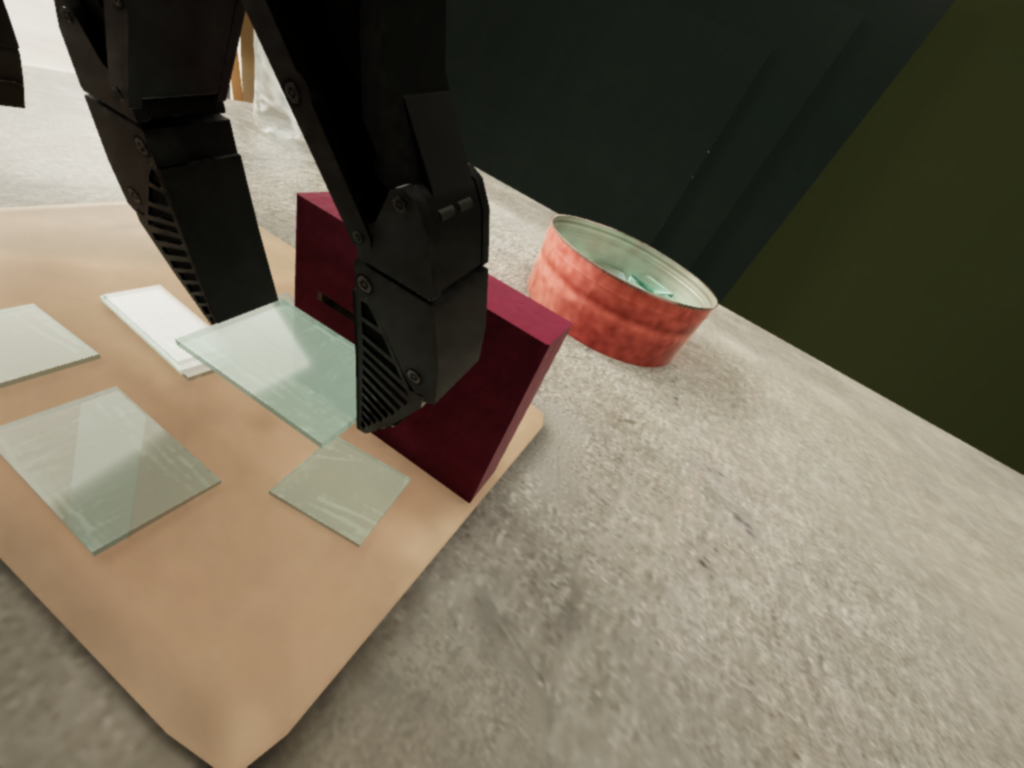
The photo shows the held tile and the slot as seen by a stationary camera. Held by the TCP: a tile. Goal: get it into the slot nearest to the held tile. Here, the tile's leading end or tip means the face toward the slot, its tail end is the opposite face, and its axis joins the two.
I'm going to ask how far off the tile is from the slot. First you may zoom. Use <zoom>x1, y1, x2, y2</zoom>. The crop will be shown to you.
<zoom>150, 130, 490, 470</zoom>
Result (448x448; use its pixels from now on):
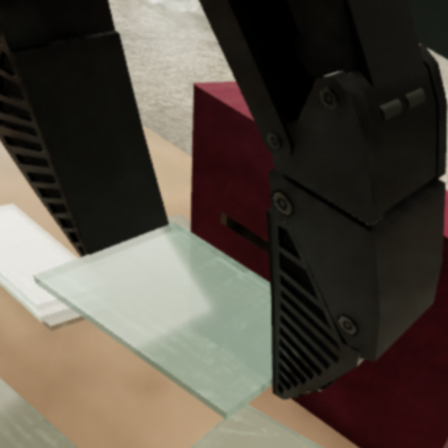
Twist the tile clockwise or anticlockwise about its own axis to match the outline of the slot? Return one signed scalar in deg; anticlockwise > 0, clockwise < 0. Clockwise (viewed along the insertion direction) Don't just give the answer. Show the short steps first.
Across its leading end, its midline runs from [175, 225] to [339, 330]
Matched to the slot, that would run from [175, 224] to [339, 331]
So it's rolled about 1° anticlockwise
So: -1
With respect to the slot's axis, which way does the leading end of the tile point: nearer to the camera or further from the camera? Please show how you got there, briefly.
Leading end at [254, 276]
30 mm back along its center line: [173, 319]
If it were straight, that would be at [172, 310]
The difference has a component of 3.5 px further from the camera
At about 1.83 px/mm, that's 3.5 / 1.83 = 1.9 mm
Its tail end leans asin(1.9 / 30) = 4° that way, so its leading end points nearer to the camera
So: Nearer
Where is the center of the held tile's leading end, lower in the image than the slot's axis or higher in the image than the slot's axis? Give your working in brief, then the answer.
Leading end at [254, 276], slot at [298, 268]
Gap along the axis ≈ 22.2 mm
Pushed straight in, it lands at [301, 256]
Its miss has a component of 10.0 px toward the top of the picture
Scale that way ≈ 2.79 px/mm
Offset = 10.0 / 2.79 = 3.6 mm
So: Higher
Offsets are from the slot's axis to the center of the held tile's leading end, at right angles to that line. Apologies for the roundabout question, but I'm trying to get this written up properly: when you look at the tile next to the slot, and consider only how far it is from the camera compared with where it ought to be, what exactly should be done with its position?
Move it farther from the camera
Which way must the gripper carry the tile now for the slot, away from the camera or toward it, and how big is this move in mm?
Away from the camera, 4.3 mm.
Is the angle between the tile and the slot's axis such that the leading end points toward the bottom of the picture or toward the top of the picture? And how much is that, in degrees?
Up, 5°
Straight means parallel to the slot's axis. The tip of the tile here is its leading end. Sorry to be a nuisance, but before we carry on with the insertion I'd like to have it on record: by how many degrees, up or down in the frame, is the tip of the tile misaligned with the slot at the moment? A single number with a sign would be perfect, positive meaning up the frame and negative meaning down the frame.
+5°
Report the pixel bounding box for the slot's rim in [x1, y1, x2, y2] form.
[226, 215, 377, 324]
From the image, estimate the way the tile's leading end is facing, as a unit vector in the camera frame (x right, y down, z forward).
[0.46, -0.50, 0.74]
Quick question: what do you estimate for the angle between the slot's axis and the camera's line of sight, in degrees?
49°
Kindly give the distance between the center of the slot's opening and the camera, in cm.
20.3 cm
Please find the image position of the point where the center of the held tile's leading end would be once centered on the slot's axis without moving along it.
[252, 289]
